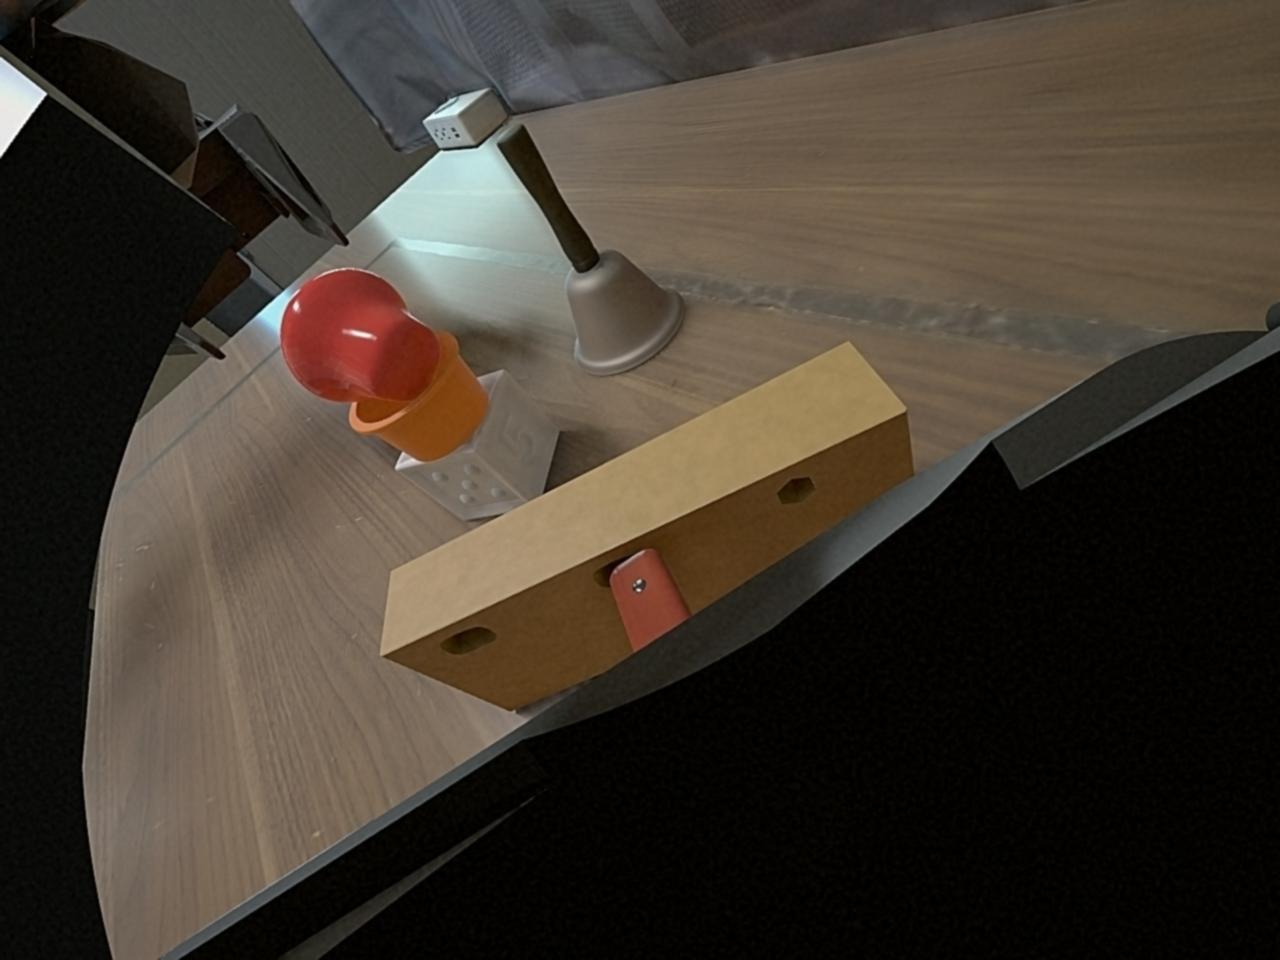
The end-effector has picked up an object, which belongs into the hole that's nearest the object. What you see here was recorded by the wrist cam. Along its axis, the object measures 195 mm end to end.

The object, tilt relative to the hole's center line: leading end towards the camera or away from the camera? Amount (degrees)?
14 deg away

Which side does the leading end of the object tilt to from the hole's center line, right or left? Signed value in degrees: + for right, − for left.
-6

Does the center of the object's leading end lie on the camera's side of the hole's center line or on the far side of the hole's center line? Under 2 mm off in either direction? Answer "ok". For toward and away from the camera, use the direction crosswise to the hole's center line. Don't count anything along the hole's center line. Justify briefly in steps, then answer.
Leading end at (635, 564), hole at (621, 570)
Gap along the axis ≈ 3.7 mm
Pushed straight in, it lands at (632, 554)
Its miss has a component of 13.3 px towards the camera
Scale that way ≈ 1.92 px/mm
Offset = 13.3 / 1.92 = 6.9 mm
=> Camera's side
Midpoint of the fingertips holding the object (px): (738, 801)
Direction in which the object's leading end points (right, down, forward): [-0.28, -0.50, 0.82]
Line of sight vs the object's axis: 43 deg
